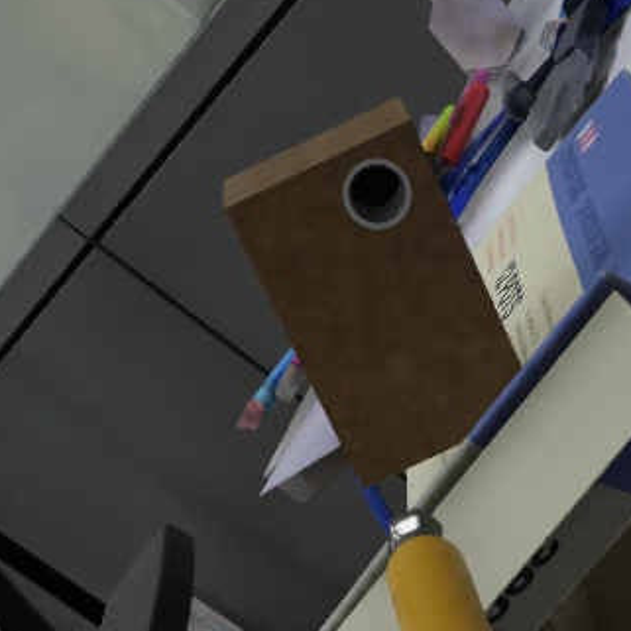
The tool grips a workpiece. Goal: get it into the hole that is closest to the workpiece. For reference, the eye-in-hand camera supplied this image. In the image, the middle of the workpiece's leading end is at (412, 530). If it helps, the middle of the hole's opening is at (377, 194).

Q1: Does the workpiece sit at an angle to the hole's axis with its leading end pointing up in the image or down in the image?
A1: Up
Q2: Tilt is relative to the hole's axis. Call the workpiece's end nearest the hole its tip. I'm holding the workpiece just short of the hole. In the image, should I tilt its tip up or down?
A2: Down
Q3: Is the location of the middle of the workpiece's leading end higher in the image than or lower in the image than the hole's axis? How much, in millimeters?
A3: 9.9 mm lower
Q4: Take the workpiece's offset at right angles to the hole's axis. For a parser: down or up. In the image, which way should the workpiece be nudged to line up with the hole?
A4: up
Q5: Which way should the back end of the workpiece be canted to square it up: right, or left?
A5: It should be canted left.
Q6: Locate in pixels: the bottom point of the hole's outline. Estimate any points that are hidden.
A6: (378, 223)
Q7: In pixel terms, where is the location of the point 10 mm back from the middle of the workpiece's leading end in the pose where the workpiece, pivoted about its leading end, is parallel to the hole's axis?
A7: (420, 560)
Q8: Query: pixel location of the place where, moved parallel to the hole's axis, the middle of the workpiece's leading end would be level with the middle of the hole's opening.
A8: (348, 262)
